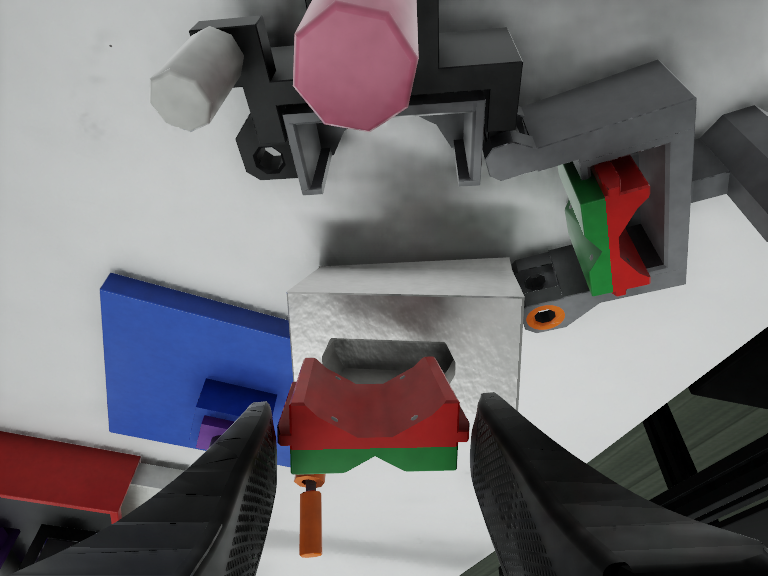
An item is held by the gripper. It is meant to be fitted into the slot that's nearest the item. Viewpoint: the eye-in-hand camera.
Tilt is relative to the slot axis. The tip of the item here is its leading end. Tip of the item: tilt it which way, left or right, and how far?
10.3° to the right

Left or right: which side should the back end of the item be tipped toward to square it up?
Left

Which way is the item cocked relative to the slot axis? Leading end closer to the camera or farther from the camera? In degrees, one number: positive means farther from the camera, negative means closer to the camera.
9.3

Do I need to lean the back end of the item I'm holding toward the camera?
No.

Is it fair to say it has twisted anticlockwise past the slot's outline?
No

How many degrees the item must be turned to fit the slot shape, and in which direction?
1.8° counterclockwise

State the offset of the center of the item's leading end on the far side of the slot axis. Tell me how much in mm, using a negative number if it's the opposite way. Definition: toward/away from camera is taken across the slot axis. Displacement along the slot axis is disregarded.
-2

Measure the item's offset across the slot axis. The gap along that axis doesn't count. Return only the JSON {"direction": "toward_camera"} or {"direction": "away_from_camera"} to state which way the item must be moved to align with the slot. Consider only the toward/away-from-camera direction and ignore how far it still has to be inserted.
{"direction": "away_from_camera"}

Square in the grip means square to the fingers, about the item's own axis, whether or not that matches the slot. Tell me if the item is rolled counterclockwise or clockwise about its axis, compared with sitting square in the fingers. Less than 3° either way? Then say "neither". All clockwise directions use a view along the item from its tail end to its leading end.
neither
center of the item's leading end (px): [369, 384]
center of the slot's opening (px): [387, 365]
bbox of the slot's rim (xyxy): [322, 338, 455, 392]
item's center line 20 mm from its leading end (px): [372, 411]
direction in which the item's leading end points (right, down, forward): [-0.07, -0.17, 0.98]
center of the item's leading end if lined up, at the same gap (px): [376, 394]
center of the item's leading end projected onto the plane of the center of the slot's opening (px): [381, 356]
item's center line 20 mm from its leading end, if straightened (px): [356, 416]
